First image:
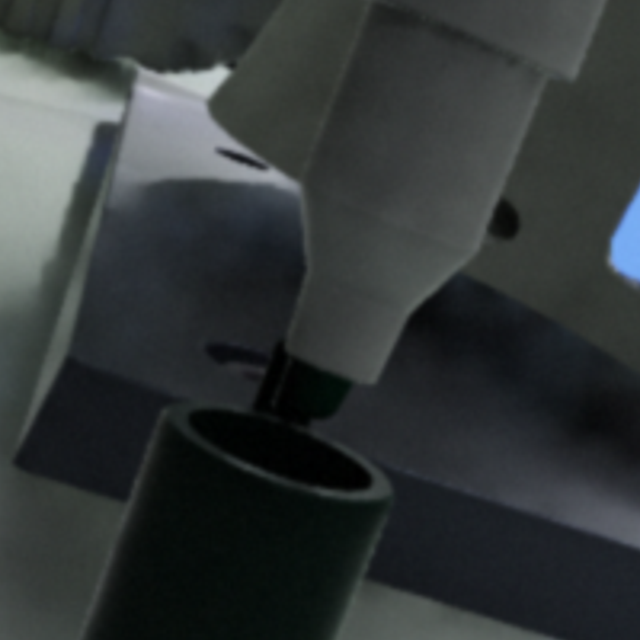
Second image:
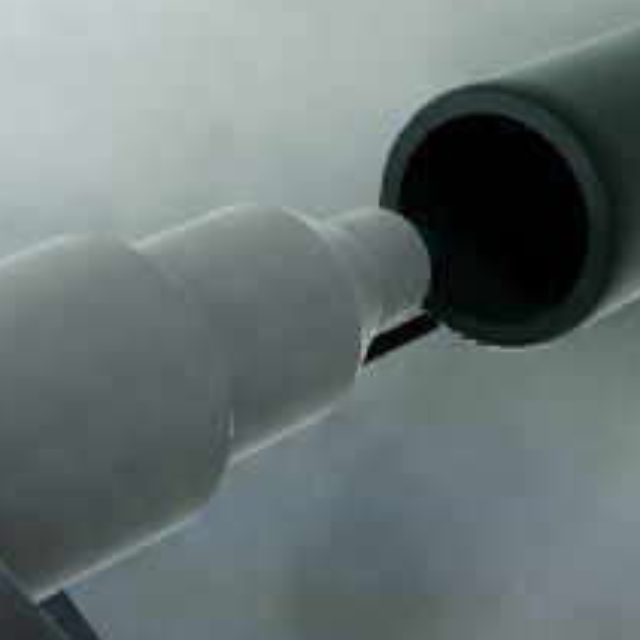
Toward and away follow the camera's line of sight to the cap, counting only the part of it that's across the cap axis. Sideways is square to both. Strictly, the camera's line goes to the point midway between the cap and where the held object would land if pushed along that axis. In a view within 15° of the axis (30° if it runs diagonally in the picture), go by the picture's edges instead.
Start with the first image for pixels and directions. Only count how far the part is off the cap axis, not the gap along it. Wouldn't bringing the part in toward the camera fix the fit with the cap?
Yes
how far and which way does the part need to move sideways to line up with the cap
1.1 mm left
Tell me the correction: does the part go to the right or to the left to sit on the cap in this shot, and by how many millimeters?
To the left, 1.1 millimeters
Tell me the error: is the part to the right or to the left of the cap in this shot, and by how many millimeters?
To the right, 1.1 millimeters
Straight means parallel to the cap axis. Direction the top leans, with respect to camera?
Away from the camera.
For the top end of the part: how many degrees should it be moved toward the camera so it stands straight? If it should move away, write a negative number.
+4°
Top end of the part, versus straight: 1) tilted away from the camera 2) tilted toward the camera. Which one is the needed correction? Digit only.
2
